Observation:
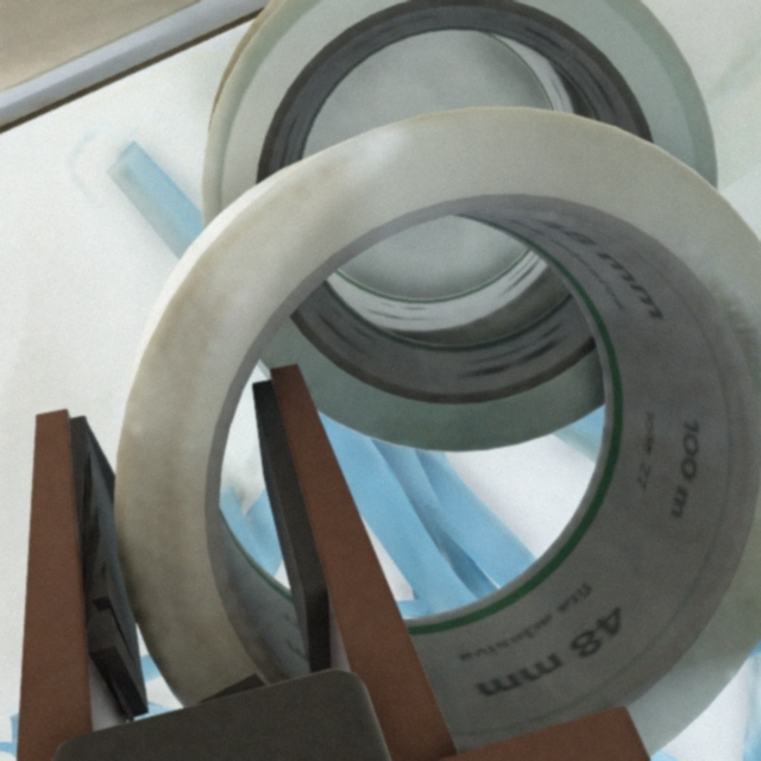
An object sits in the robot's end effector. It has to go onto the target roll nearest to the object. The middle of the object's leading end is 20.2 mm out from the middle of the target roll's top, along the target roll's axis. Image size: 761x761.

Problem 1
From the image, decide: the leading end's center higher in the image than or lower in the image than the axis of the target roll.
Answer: lower

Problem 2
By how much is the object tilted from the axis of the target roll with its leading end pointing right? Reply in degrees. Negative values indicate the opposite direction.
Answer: -18

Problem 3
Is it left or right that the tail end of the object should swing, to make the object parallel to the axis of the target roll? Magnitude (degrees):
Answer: 18° left

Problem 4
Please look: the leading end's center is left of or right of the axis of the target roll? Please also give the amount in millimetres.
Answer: 6.8 mm left

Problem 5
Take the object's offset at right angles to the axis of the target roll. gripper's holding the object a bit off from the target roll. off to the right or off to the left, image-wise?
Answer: to the left

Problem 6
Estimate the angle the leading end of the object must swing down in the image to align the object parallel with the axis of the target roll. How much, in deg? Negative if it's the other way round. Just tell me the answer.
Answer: -6
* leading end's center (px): (415, 423)
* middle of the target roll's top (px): (454, 211)
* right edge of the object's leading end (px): (664, 411)
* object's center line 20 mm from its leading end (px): (447, 448)
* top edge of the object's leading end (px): (410, 136)
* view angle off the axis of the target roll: 5°
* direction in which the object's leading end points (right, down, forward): [-0.24, -0.17, 0.96]
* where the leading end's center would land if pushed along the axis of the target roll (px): (418, 393)
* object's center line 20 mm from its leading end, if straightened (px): (411, 460)
